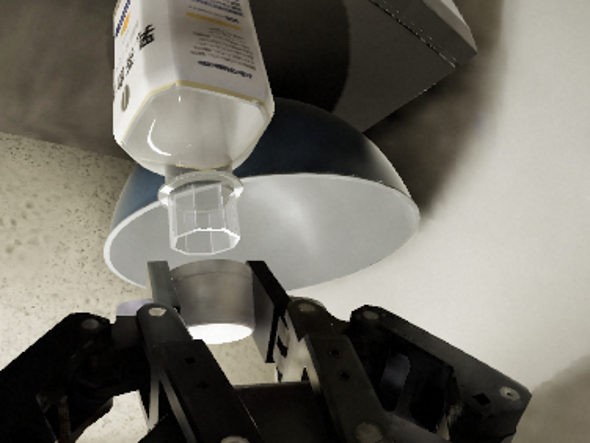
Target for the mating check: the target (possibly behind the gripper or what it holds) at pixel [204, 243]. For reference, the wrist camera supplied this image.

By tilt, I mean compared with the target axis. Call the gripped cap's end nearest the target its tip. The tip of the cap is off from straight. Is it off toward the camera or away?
away

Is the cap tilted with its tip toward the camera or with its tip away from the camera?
It's tilted 4° with its tip away from the camera.

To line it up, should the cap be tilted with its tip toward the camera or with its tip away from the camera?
Tilt it 4° with its tip toward the camera.
